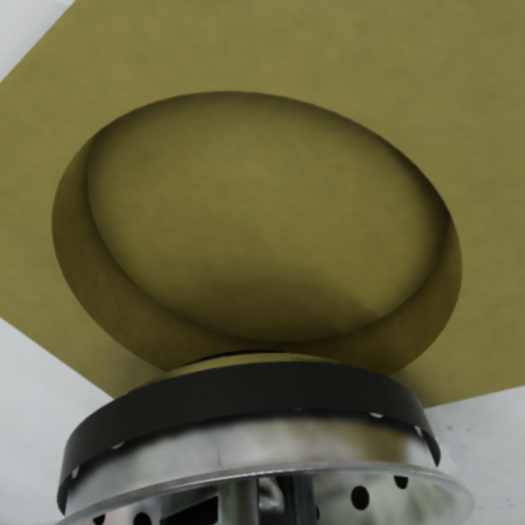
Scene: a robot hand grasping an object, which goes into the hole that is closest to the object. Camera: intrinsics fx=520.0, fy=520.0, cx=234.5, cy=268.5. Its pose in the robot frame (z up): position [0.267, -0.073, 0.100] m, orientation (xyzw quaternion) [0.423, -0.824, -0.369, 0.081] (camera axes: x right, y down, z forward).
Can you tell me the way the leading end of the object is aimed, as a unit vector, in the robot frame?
[0.26, 0.15, -0.96]
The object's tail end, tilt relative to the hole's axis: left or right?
Right
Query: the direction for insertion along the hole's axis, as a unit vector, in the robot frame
[0.00, 0.00, -1.00]
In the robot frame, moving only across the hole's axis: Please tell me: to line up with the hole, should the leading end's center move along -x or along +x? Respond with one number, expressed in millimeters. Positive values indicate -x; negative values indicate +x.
-23
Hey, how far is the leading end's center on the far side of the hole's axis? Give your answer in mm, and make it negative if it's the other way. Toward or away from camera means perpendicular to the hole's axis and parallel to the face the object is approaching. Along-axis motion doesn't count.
30
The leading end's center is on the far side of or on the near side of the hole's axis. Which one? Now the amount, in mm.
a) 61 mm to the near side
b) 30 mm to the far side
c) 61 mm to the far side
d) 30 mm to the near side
b
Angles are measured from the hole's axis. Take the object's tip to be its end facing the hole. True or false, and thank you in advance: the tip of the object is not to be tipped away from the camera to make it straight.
False
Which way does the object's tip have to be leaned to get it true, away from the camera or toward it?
Away
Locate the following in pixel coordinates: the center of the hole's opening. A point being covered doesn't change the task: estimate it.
[245, 284]
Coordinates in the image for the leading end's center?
[240, 398]
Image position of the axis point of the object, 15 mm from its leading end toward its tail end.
[248, 463]
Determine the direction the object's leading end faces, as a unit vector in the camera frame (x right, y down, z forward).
[-0.10, -0.75, 0.65]
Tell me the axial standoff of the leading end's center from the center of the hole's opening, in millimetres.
8 mm
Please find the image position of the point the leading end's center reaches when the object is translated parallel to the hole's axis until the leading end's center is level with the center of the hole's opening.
[246, 371]
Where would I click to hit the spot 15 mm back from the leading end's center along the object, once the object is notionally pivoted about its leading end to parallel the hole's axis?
[228, 459]
